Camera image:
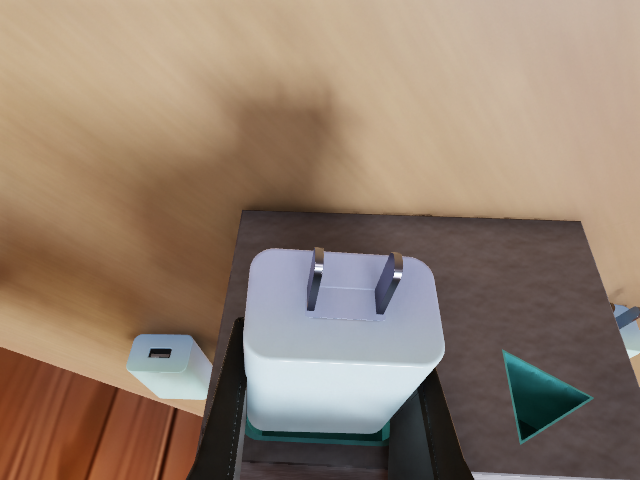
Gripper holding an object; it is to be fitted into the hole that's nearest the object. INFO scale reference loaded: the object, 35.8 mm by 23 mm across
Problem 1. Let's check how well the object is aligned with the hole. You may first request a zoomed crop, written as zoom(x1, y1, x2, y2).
zoom(40, 90, 430, 480)
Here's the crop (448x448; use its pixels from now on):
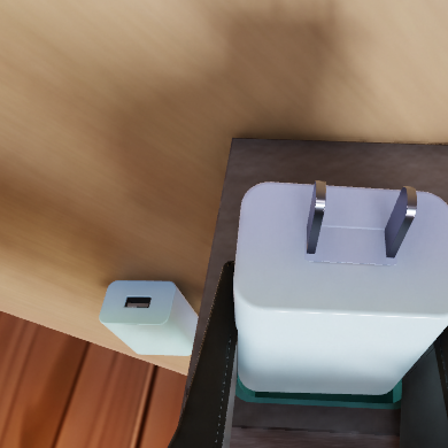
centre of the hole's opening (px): (324, 339)
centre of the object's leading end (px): (318, 341)
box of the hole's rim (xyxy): [233, 282, 410, 404]
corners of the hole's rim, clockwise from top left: (248, 282), (405, 289), (410, 404), (233, 396)
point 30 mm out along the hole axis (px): (323, 290)
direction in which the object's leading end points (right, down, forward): [-0.11, 0.58, 0.81]
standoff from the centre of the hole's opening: 10.1 mm
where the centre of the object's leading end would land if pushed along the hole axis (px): (319, 354)
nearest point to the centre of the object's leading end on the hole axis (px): (324, 325)
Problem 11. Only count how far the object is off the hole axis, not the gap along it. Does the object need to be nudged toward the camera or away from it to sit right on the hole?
Away from it
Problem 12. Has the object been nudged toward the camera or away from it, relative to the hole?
Toward it
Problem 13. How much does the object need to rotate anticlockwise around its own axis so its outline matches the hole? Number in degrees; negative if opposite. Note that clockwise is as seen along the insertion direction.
-3
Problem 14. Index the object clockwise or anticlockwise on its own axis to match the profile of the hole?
clockwise
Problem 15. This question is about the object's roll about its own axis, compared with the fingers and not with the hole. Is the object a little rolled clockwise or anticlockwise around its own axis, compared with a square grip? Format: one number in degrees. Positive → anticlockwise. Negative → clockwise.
-1
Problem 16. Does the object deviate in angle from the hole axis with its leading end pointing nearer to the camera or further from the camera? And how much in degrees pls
0 degrees
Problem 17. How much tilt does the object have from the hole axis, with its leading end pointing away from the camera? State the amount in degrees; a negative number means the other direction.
0
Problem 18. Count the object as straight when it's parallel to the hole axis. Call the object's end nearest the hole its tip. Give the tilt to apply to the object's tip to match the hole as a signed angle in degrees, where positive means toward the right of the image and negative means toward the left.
+7°
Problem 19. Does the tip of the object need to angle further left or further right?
Further right
